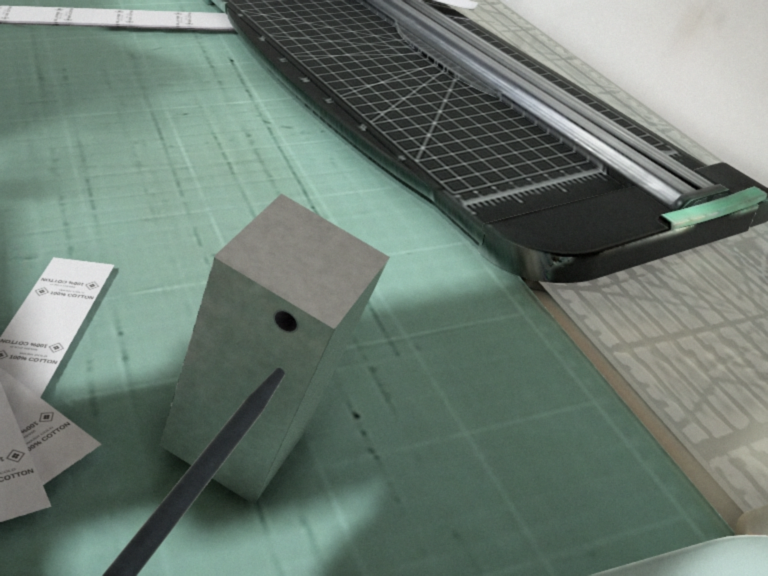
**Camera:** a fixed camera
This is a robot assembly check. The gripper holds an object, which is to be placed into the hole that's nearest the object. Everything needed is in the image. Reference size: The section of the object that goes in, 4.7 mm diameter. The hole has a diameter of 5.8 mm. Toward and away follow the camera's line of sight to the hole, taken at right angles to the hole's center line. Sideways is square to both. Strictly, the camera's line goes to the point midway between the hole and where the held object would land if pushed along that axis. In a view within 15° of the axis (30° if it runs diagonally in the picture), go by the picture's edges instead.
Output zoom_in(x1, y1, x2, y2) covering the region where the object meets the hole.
zoom_in(170, 260, 400, 490)
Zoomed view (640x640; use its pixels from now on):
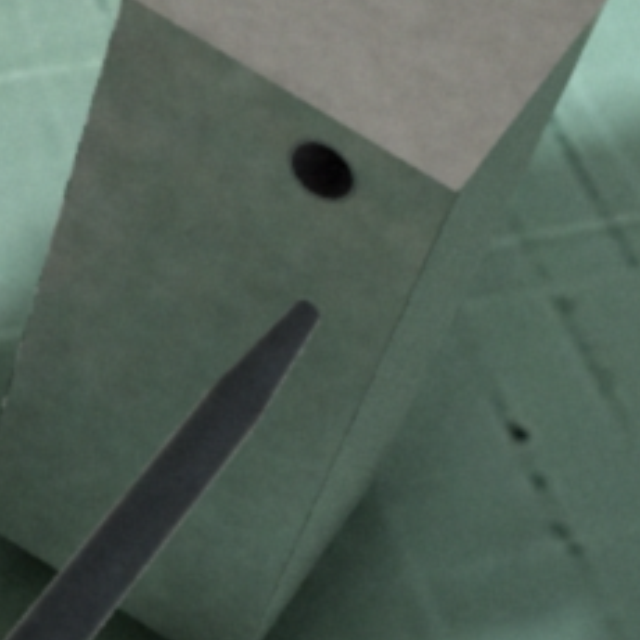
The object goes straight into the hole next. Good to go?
Not yet. Shift the object 6.5 mm to the left and 0.7 mm toward the viewer. Then slide it straight in.
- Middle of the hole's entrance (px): [322, 171]
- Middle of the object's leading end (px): [306, 312]
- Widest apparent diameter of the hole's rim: 69 px
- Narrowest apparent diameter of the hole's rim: 47 px
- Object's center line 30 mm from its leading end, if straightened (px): [105, 564]
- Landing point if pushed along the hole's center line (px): [377, 223]
